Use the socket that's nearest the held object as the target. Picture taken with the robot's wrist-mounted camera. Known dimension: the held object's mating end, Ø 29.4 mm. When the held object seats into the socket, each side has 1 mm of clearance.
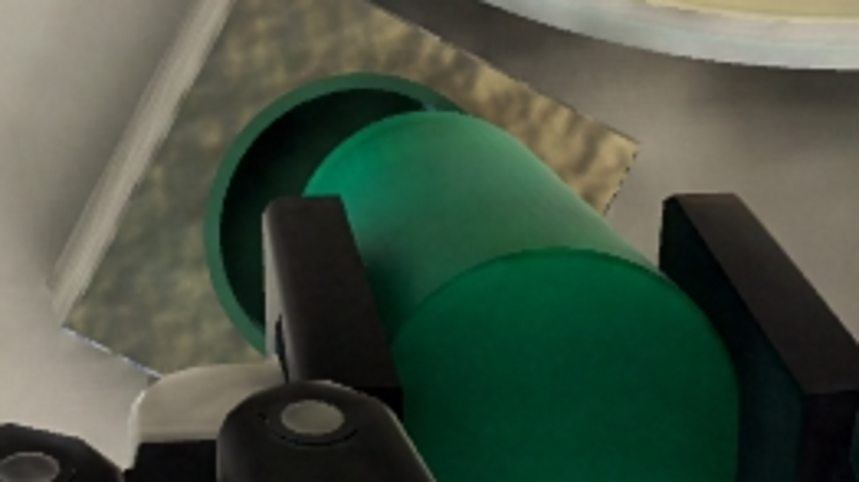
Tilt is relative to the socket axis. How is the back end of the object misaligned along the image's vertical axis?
Tilted down
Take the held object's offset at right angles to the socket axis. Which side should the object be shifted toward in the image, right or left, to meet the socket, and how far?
Left, 6 mm
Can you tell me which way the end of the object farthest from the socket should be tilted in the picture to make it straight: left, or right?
Right
